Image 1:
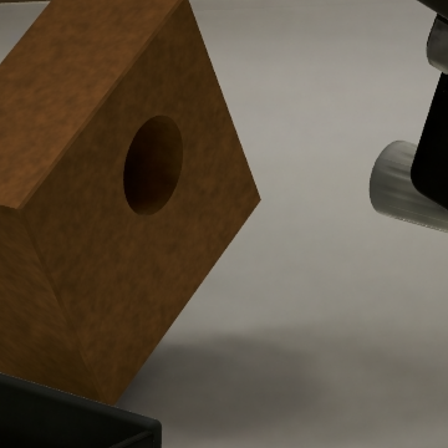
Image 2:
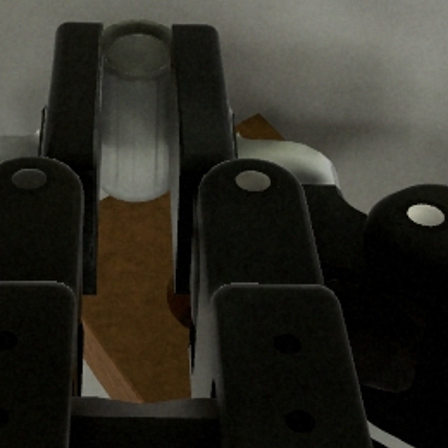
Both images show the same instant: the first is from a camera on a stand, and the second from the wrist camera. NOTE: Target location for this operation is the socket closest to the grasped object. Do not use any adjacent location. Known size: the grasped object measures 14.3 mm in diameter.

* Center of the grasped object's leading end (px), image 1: (391, 177)
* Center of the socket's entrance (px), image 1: (153, 165)
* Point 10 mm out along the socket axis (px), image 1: (197, 175)
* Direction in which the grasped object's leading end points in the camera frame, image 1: [-0.77, -0.24, 0.60]
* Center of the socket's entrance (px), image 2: (215, 292)
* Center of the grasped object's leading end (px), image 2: (135, 169)
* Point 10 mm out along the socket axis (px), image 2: (212, 263)
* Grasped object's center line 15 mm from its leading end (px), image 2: (136, 107)
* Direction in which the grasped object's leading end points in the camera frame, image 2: [-0.01, 0.65, 0.76]
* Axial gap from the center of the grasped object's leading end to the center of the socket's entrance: 45.7 mm
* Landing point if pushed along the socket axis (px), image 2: (159, 314)
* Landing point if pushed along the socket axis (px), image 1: (188, 131)

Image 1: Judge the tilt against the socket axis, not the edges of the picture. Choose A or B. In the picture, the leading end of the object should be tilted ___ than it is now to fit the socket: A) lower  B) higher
A

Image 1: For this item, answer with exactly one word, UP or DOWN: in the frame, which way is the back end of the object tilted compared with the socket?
DOWN

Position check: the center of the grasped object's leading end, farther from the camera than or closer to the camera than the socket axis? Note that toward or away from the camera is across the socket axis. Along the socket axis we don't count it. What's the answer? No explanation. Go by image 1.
Farther

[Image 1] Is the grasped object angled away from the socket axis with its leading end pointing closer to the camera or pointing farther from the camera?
Farther

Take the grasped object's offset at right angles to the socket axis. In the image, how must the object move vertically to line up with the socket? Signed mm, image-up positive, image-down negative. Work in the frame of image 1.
-7.8 mm

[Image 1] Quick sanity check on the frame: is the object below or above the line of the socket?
Above
